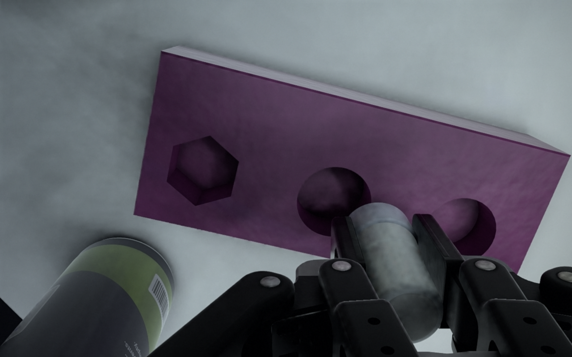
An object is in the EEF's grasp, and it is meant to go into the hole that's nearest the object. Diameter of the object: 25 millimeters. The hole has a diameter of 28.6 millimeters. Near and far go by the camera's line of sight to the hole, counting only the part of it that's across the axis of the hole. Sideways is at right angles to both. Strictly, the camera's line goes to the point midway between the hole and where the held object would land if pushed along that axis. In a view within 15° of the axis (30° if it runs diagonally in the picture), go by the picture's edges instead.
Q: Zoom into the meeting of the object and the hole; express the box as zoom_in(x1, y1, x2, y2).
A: zoom_in(280, 127, 510, 357)
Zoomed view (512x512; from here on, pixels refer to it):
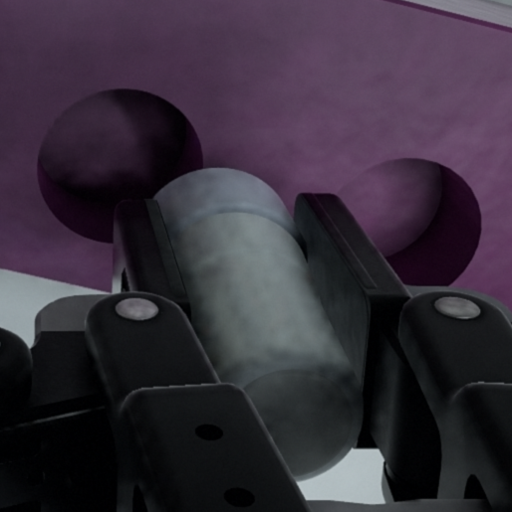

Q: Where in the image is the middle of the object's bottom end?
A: [212, 238]

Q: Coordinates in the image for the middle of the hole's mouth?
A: [120, 168]

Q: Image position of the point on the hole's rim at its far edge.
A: [146, 238]

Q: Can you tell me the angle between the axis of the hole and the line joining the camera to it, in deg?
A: 22°

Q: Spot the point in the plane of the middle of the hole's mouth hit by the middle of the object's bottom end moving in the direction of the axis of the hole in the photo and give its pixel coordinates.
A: [198, 204]

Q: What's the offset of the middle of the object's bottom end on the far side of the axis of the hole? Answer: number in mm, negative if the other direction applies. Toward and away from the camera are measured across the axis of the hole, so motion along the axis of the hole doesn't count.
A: 11.3

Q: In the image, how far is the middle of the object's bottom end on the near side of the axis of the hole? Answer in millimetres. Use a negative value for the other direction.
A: -11.3

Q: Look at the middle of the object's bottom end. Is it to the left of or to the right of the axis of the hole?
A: Right

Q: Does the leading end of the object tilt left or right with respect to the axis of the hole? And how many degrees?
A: Right, 1°

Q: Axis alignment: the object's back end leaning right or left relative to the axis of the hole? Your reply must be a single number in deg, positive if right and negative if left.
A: -1
